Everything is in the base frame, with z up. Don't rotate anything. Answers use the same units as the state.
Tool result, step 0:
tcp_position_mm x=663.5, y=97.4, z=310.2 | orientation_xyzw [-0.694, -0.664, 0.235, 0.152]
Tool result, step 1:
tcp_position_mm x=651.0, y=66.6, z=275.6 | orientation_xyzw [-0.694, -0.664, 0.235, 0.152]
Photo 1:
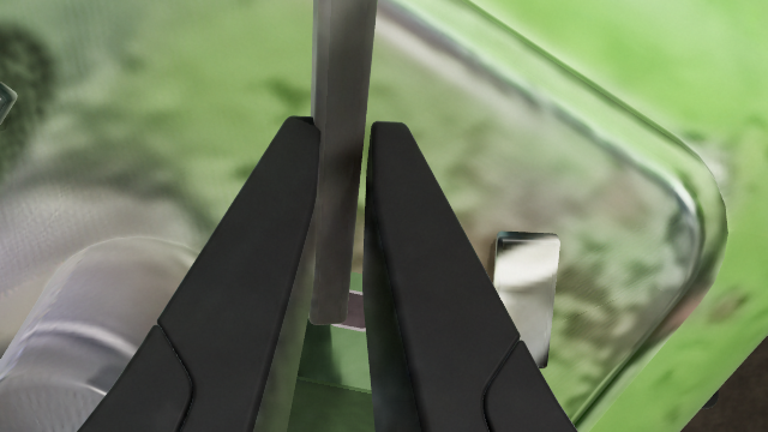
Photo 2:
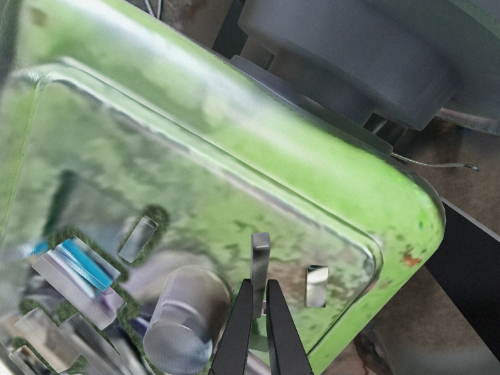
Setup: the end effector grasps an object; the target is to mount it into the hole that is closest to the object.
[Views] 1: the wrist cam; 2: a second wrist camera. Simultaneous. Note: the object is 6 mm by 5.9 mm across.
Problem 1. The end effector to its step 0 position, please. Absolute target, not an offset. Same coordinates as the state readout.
x=663.5, y=97.4, z=310.2

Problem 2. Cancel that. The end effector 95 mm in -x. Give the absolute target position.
x=556.0, y=66.6, z=275.6
